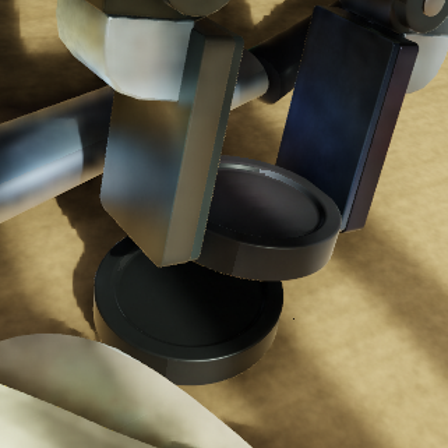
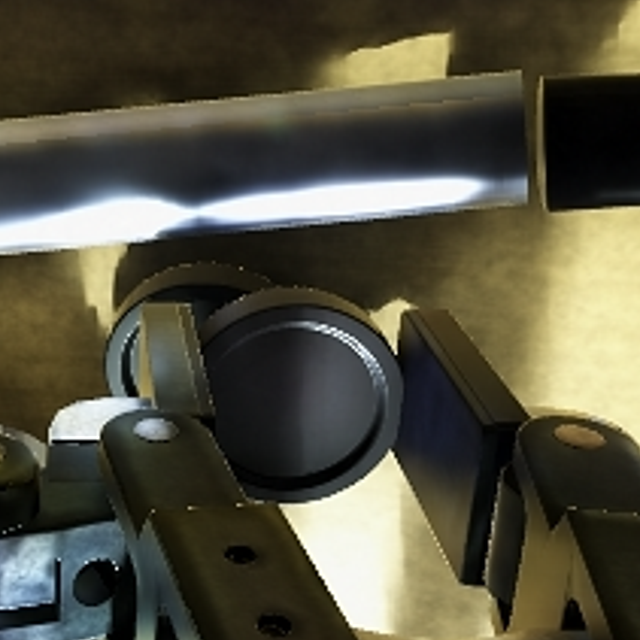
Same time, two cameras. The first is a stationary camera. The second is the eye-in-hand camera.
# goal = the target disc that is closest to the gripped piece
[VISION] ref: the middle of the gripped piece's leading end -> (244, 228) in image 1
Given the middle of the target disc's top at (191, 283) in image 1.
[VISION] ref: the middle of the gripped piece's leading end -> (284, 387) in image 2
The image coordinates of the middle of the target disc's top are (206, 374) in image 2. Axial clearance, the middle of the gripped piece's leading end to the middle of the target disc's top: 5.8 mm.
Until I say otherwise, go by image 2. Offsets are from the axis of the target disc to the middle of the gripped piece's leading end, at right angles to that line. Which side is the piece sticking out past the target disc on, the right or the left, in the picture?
right
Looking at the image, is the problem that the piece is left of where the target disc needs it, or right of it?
It's right of it.
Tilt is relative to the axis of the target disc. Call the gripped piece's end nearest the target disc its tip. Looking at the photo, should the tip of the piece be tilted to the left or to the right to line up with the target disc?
To the right.
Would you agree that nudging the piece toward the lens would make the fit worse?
Yes
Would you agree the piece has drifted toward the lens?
Yes
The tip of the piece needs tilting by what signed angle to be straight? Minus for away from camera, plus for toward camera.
+8°
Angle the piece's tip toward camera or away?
toward
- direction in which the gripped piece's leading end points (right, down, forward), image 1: [-0.24, 0.88, 0.41]
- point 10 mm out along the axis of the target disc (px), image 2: (200, 412)
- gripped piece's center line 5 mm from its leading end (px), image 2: (289, 403)
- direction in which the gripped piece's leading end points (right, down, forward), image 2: [0.02, -0.38, 0.92]
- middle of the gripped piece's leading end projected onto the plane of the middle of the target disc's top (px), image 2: (285, 365)
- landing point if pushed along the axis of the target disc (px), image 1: (239, 252)
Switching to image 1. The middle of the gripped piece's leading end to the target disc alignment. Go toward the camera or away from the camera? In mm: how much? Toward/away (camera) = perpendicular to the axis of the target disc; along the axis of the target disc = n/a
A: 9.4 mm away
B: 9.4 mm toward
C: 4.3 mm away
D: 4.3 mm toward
B
